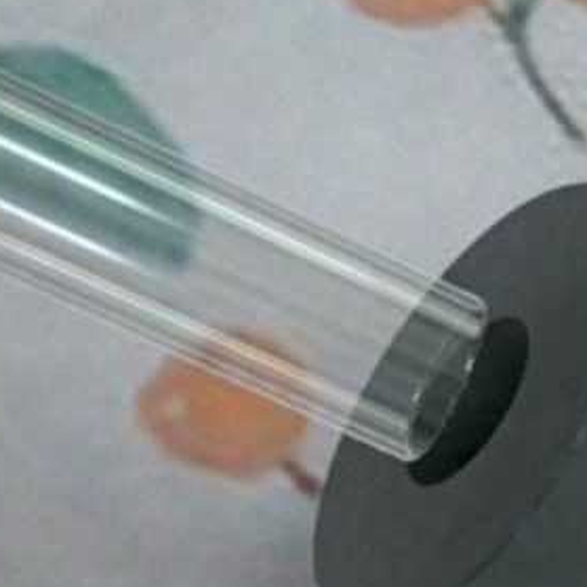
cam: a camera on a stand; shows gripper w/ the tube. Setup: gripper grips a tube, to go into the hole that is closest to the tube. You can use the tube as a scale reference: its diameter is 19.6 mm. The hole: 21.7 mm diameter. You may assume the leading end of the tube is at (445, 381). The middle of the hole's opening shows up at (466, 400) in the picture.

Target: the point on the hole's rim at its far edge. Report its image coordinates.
(434, 380)

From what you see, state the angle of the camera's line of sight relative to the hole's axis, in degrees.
66°

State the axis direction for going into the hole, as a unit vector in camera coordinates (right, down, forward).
[0.75, 0.47, 0.47]

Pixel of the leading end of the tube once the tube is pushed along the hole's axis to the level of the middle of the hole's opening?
(476, 400)

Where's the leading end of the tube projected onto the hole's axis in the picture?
(436, 382)

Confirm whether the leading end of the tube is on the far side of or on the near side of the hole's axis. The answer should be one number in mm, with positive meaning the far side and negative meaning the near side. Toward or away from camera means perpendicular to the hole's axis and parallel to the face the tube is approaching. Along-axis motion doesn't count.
-2.0

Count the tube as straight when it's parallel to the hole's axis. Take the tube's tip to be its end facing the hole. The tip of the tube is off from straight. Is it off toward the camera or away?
toward

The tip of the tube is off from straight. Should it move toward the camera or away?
away

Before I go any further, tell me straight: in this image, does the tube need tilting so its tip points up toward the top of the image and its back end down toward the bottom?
No
